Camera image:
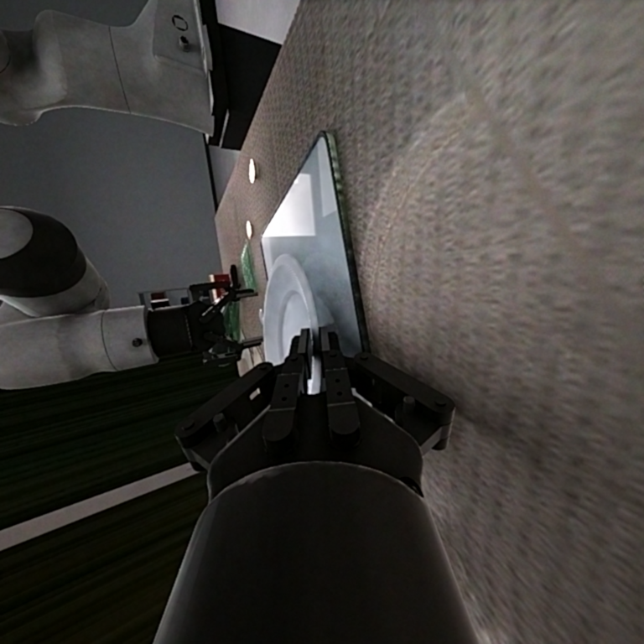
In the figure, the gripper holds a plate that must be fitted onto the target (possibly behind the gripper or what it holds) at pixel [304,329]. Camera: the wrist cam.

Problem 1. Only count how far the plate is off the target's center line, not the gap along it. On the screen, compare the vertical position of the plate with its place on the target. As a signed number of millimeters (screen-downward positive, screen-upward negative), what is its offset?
+13.0 mm

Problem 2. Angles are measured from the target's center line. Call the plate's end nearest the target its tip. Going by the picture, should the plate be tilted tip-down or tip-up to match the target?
tip-up

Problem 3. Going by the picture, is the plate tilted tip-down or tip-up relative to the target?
tip-down

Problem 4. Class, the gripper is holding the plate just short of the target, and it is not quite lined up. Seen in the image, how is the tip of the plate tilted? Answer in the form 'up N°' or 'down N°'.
down 7°
